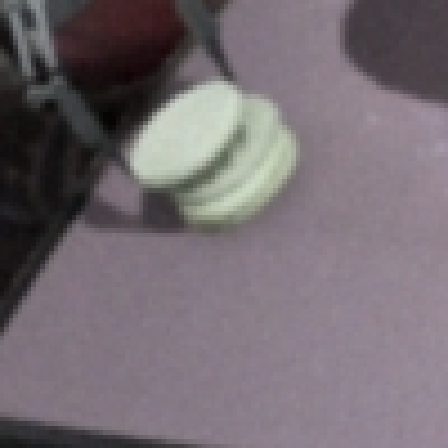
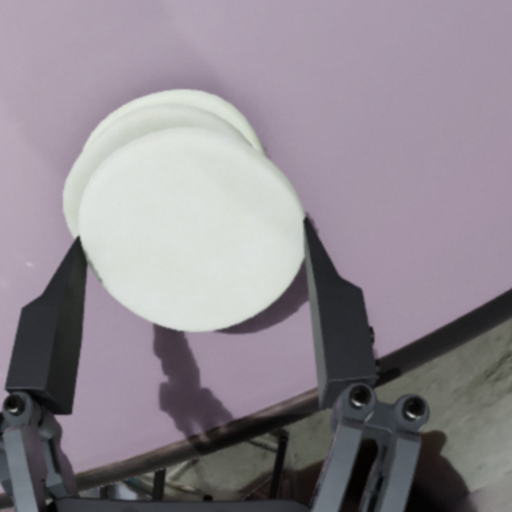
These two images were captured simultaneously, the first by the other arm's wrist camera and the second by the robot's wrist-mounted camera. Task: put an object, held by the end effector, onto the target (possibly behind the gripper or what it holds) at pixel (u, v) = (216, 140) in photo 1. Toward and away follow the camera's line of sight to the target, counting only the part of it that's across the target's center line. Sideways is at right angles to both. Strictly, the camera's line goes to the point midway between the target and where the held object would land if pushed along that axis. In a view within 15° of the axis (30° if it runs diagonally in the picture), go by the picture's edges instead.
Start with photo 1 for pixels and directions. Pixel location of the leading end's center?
(190, 140)
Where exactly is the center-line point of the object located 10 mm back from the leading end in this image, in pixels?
(181, 125)
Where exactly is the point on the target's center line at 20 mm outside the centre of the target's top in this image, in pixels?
(198, 112)
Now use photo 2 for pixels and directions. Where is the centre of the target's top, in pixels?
(162, 214)
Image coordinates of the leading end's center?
(192, 231)
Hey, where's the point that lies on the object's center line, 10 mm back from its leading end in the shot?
(190, 247)
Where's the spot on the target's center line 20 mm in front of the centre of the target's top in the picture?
(152, 241)
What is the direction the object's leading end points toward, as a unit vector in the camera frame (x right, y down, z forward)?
[0.11, -0.49, 0.86]
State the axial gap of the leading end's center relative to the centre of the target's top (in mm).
8.6 mm
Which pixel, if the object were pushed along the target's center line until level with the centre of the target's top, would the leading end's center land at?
(194, 220)
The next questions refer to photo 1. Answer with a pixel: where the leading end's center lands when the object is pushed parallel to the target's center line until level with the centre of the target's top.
(198, 152)
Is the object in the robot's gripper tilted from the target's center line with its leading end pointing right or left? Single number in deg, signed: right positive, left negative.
2
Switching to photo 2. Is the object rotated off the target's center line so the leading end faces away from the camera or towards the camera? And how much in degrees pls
towards, 1 degree
